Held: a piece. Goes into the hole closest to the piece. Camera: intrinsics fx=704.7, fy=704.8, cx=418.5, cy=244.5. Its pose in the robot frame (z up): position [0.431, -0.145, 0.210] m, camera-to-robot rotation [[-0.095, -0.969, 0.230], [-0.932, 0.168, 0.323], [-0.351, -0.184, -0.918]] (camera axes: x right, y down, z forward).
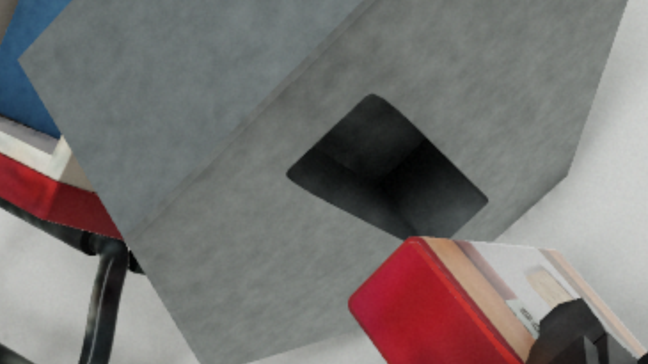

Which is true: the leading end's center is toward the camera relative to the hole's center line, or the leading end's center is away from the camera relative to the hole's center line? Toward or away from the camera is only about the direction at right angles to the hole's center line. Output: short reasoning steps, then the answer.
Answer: Leading end at (470, 268), hole at (409, 191)
Gap along the axis ≈ 25.6 mm
Pushed straight in, it lands at (397, 179)
Its miss has a component of 16.8 px toward the camera
Scale that way ≈ 2.02 px/mm
Offset = 16.8 / 2.02 = 8.3 mm
So: Toward
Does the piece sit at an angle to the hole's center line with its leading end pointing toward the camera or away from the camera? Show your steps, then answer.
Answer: If it were straight, the piece would be seen about 73° from end-on
It's seen about 74° from end-on
Its rear end leans 74 - 73 = 1° away from the camera, so its leading end points toward the camera
So: Toward
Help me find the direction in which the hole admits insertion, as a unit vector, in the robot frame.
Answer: [0.84, 0.54, 0.00]
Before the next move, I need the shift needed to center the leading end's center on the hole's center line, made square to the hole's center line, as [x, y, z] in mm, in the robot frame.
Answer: [-0.3, 0.5, -8.3]
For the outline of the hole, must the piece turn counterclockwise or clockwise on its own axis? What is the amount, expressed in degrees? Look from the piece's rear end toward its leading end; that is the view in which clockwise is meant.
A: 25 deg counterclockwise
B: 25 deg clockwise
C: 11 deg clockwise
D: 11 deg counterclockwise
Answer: C
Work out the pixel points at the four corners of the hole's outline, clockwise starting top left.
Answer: (279, 178), (373, 87), (493, 199), (431, 255)
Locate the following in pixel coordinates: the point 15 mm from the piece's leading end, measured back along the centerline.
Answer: (518, 326)
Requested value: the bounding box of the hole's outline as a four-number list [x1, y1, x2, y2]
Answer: [279, 87, 493, 255]
